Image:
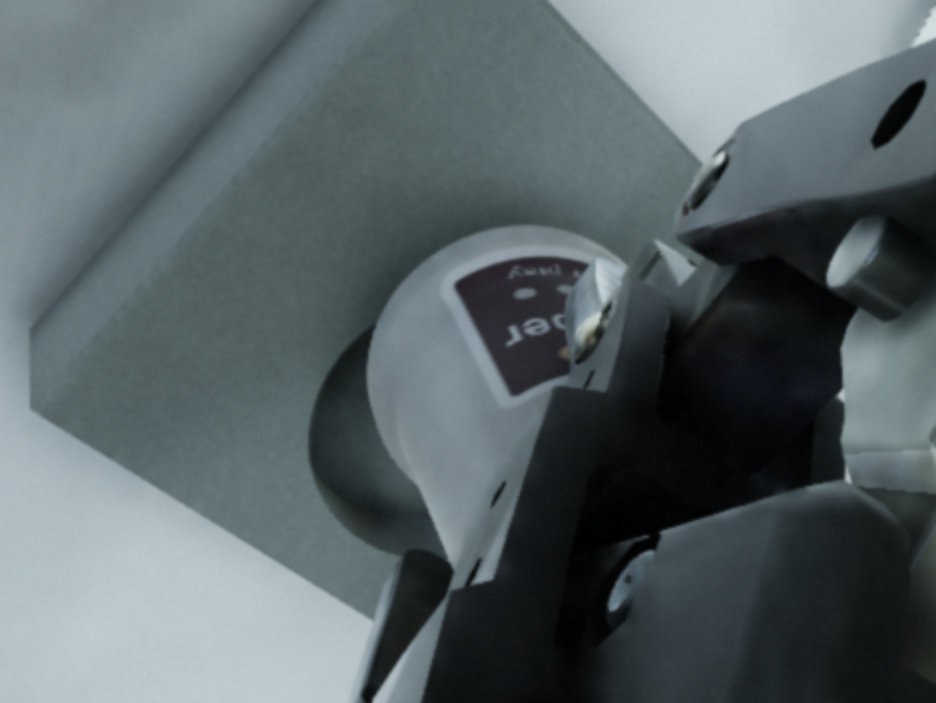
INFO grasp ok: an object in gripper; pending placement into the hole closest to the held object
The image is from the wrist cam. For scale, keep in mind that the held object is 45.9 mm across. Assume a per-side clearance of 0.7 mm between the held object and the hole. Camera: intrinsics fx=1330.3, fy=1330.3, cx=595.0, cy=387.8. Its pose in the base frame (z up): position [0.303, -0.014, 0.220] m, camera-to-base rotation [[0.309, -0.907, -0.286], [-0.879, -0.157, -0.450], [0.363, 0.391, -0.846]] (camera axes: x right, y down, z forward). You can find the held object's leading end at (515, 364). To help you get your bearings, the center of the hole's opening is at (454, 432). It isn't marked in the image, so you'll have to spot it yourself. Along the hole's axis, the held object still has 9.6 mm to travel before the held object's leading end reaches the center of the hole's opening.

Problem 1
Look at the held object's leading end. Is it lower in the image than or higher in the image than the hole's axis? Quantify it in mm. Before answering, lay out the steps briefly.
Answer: Leading end at (515, 364), hole at (454, 432)
Gap along the axis ≈ 9.6 mm
Pushed straight in, it lands at (497, 342)
Its miss has a component of 82.9 px up in the image
Scale that way ≈ 5.67 px/mm
Offset = 82.9 / 5.67 = 14.6 mm
=> higher, 14.6 mm
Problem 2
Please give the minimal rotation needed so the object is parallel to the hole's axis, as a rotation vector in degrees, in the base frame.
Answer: [5, 4, 0]
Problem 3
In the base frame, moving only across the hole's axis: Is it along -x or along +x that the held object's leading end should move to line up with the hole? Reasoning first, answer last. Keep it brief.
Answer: Move right ≈ -7.6 mm, along [0.33, -0.94, 0.00]
Move down in the image ≈ 14.6 mm, along [-0.94, -0.33, 0.00]
x: -7.6 × 0.33 + 14.6 × -0.94 = -16.2 mm
=> -x
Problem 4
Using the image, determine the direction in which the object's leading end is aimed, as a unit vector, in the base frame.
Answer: [0.08, -0.08, -0.99]
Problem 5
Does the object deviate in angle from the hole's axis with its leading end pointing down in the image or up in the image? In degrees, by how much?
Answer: up, 3°
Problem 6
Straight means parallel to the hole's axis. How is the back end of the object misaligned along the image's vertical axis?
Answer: Tilted down
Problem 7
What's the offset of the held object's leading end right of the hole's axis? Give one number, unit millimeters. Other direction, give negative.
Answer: +7.6
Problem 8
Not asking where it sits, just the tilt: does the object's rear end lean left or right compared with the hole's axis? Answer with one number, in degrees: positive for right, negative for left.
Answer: -6
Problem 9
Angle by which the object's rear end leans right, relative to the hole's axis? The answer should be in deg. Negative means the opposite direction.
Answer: -6
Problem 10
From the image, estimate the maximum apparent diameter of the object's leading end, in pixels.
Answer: 297 px
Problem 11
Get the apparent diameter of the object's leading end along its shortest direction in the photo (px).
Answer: 263 px
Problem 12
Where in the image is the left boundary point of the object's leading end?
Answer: (364, 380)
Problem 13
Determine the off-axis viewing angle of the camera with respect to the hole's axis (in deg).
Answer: 30°
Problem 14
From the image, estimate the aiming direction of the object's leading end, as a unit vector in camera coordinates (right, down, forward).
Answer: [-0.26, -0.44, 0.86]
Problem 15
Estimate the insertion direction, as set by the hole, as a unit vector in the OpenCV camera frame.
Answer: [-0.36, -0.39, 0.85]
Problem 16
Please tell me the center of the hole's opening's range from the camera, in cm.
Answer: 21.6 cm
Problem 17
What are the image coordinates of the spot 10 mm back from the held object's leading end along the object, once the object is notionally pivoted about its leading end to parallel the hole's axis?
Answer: (537, 390)
